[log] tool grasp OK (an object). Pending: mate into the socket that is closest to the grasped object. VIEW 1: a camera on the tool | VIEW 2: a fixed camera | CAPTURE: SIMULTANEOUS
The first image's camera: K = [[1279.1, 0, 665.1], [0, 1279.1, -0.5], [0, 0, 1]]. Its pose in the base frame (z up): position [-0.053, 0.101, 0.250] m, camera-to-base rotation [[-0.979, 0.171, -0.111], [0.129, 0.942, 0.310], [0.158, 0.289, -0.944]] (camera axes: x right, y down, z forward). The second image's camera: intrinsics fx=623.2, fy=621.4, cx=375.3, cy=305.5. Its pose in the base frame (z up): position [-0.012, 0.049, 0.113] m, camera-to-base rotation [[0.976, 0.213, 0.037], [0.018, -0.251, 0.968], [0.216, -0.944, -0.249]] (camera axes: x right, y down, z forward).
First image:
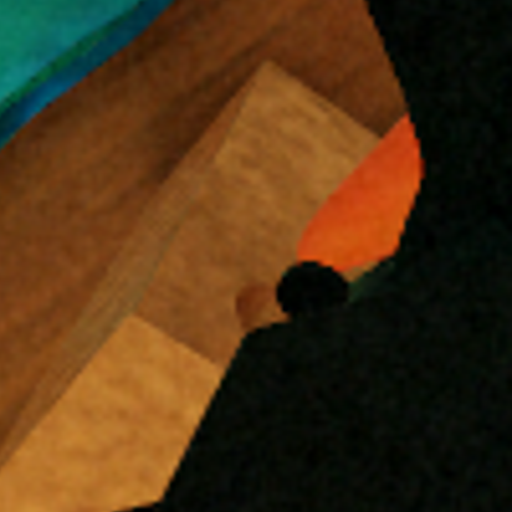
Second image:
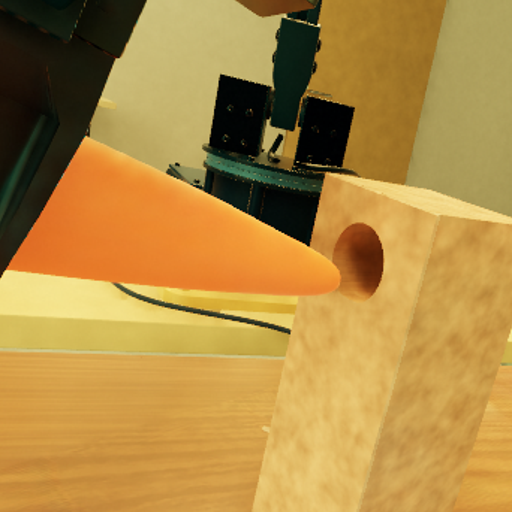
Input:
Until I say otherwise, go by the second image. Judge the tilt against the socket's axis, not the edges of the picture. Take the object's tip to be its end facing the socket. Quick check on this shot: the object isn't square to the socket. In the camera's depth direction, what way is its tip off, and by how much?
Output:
Toward the camera, 9°

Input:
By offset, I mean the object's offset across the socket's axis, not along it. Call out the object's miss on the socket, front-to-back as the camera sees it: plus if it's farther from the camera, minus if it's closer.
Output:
-3.4 mm

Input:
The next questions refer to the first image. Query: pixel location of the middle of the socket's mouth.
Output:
[293, 332]

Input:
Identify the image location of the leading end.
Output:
[304, 262]

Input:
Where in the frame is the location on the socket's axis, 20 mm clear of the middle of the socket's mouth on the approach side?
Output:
[381, 228]

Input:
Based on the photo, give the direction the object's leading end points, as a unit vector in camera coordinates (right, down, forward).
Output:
[-0.80, 0.57, 0.20]

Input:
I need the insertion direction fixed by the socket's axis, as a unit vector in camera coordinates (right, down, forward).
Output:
[-0.65, 0.75, 0.12]

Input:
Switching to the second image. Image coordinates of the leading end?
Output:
[338, 281]

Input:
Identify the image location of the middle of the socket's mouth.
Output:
[356, 262]

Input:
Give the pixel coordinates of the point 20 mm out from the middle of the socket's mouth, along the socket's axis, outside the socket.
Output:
[285, 259]

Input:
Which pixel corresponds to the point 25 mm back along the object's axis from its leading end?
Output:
[233, 253]

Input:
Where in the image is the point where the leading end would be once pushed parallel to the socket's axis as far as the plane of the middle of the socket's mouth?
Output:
[365, 282]

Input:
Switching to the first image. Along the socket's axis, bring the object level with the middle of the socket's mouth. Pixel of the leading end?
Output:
[269, 303]
